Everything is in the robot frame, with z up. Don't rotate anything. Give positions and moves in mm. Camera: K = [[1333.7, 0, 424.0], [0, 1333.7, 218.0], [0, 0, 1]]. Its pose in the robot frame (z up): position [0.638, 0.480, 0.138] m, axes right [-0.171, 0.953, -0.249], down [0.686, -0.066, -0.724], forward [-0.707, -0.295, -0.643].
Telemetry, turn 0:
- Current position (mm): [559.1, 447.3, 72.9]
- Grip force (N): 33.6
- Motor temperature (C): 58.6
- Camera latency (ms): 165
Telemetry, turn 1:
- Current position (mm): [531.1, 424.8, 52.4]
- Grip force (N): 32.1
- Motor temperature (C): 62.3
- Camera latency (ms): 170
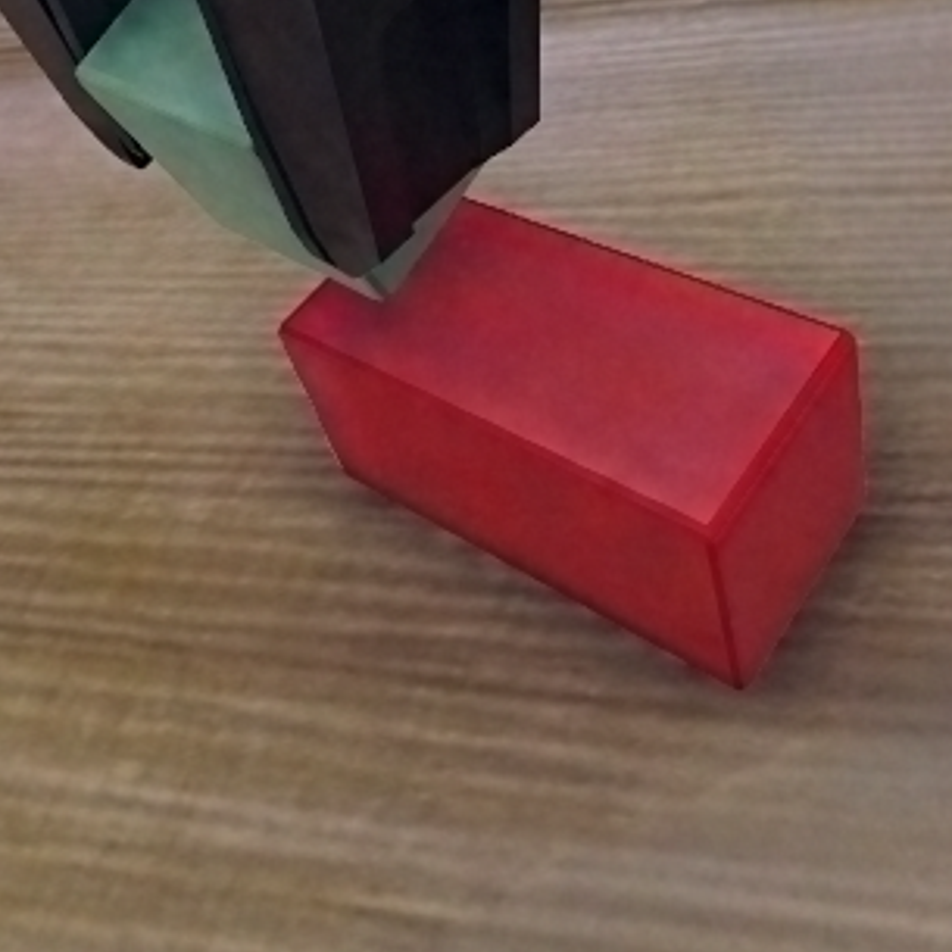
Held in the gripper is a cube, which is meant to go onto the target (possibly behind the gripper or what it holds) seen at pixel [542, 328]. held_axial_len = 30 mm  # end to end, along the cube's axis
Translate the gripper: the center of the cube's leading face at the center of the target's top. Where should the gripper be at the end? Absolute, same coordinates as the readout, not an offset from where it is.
[545.9, 444.4, 39.4]

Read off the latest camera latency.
170 ms

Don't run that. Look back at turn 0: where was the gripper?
[559.1, 447.3, 72.9]

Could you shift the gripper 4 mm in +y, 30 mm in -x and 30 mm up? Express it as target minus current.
[-30.0, 4.0, 30.0]
